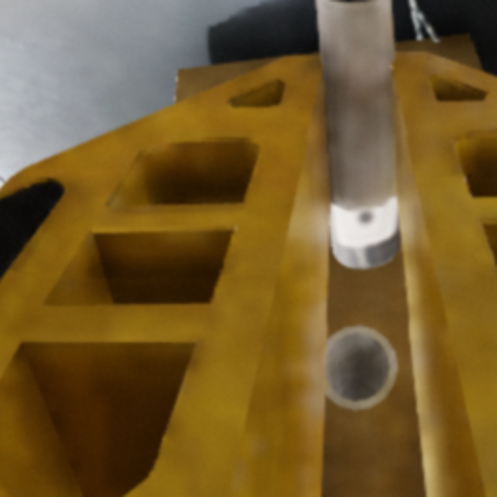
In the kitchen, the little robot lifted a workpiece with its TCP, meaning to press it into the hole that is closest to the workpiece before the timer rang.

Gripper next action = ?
Tilt the workpiece's rear end 11 degrees to the near side, pivoting on its leading end. Move the workpiece 2.5 mm left and 3.0 mm to the far side. Then slide it straight in.
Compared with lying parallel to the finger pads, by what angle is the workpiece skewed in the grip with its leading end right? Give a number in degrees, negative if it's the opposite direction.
0
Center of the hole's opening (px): [356, 365]
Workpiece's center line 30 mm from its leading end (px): [357, 48]
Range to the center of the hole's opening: 13.8 cm
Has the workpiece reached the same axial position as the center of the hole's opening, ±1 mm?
No
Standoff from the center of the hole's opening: 31.1 mm
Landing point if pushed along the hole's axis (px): [375, 387]
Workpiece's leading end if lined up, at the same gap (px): [345, 234]
